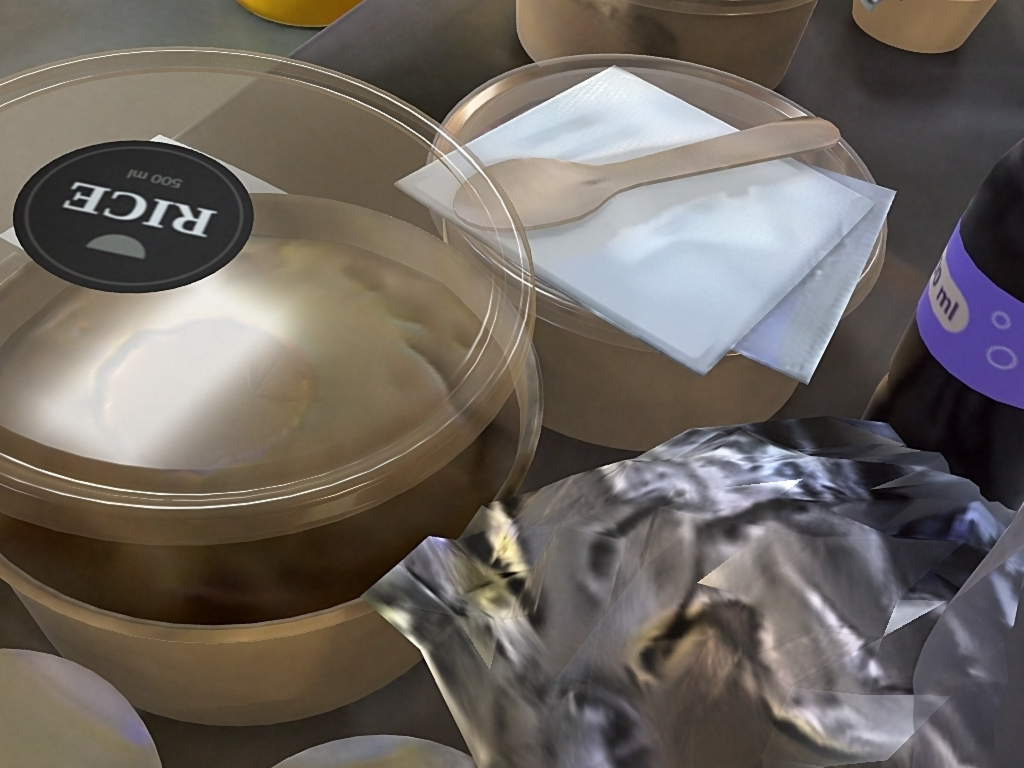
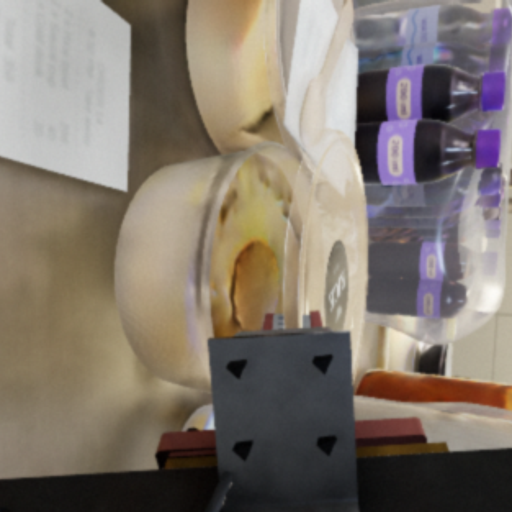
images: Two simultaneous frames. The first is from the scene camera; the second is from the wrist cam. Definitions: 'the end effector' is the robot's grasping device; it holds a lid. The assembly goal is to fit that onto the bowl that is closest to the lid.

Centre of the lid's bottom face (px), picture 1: (208,258)
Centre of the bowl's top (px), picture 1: (248,372)
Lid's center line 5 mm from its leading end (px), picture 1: (207,241)
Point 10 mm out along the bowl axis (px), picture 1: (245,343)
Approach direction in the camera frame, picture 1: [-0.10, 0.68, 0.73]
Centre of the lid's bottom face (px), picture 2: (331,282)
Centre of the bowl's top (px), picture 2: (280,279)
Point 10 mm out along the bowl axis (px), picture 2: (297,280)
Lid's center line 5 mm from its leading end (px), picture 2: (340,282)
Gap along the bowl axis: 32.4 mm
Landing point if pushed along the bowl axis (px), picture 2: (274,279)
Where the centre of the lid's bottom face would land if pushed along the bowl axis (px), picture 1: (222,359)
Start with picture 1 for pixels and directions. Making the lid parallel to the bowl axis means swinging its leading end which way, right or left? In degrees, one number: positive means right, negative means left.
+4
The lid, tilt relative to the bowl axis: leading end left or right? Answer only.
Left
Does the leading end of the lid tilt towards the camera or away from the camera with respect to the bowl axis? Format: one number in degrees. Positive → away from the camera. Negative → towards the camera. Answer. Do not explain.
+3
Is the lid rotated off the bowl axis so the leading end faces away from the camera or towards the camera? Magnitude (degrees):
Away, 3°
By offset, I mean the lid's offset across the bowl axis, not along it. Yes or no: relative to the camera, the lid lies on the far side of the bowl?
Yes
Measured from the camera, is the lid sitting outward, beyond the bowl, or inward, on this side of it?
Outward
